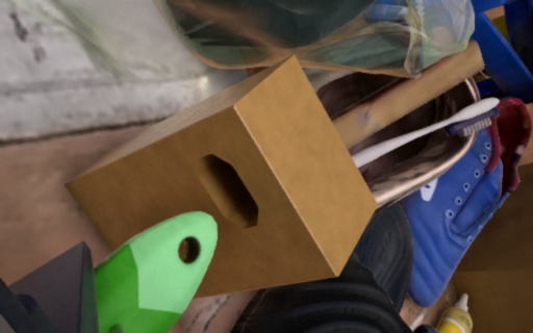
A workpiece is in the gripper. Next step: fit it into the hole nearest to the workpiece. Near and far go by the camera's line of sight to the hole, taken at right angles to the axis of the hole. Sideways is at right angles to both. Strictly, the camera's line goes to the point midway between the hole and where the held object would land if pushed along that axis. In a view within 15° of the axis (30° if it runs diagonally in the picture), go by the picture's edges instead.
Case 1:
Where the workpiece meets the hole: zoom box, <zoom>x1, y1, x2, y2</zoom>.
<zoom>80, 53, 360, 333</zoom>
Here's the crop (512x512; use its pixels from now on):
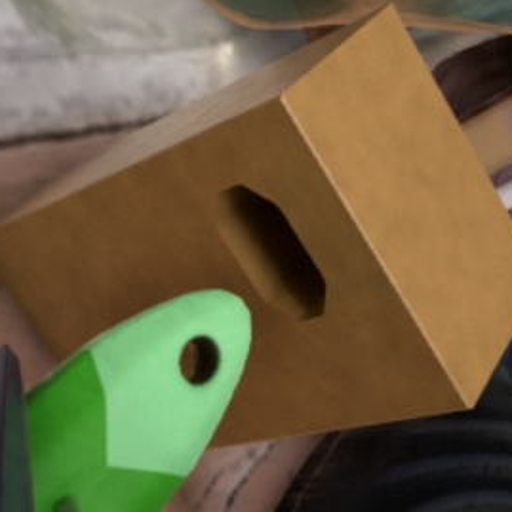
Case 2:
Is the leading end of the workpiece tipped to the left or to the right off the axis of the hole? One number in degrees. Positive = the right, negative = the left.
1
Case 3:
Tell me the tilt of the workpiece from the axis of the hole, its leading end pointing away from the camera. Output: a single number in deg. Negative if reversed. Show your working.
Leading end at (238, 304)
30 mm back along its center line: (124, 422)
If it were straight, that would be at (133, 416)
The difference has a component of 12.1 px further from the camera
At about 3.45 px/mm, that's 12.1 / 3.45 = 3.5 mm
Its rear end leans asin(3.5 / 30) = 7° that way, so its leading end points nearer to the camera
Final answer: -7
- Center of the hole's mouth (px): (270, 254)
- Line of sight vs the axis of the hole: 47°
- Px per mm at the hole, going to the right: 5.4
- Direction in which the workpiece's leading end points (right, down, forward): [0.52, -0.55, 0.65]
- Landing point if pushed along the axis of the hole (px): (278, 260)
